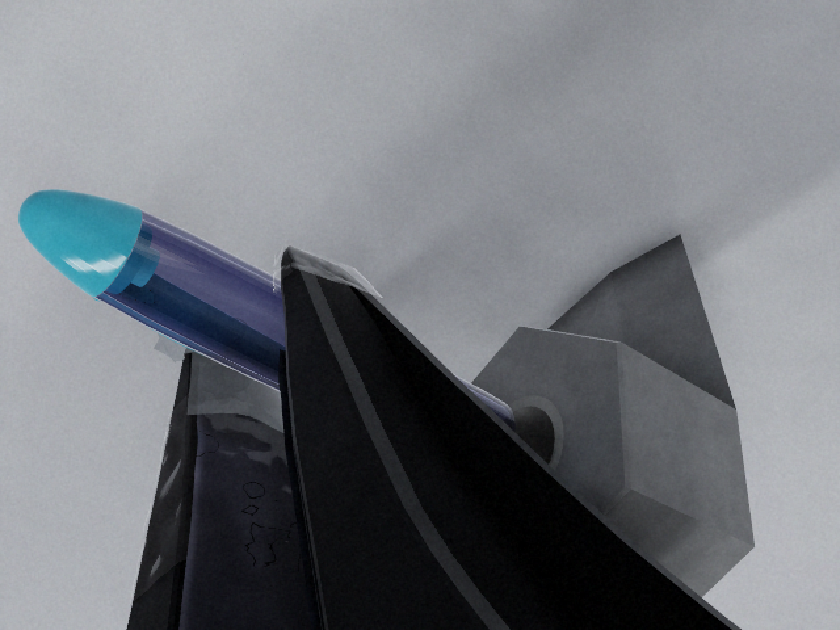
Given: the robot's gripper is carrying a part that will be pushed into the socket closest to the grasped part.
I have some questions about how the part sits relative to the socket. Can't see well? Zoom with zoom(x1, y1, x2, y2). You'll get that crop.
zoom(420, 370, 580, 530)
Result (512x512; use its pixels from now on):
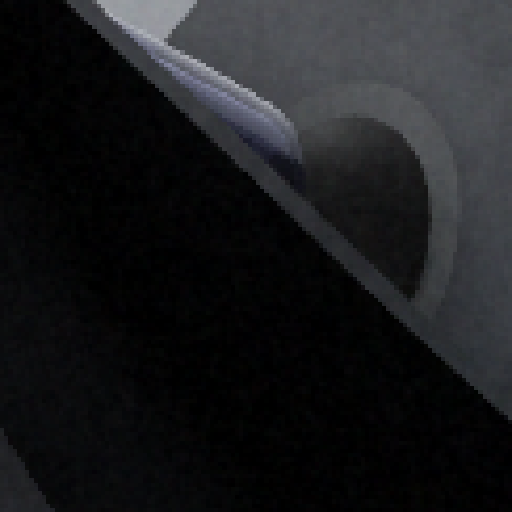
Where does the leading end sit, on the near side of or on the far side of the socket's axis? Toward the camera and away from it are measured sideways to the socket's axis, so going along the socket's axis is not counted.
Far side
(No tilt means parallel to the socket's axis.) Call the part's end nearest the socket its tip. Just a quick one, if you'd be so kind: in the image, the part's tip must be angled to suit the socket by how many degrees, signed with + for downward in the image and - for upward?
-2°
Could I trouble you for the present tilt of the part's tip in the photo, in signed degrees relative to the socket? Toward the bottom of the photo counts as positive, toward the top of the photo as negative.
+2°
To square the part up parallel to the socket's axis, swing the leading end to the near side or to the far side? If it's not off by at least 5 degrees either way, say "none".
none
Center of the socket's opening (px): (318, 257)
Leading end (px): (203, 224)
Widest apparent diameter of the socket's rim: 301 px
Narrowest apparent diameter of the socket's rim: 199 px
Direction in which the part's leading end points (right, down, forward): [0.73, 0.43, 0.54]
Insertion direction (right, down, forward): [0.75, 0.39, 0.53]
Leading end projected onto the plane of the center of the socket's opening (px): (258, 249)
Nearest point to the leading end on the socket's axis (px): (262, 232)
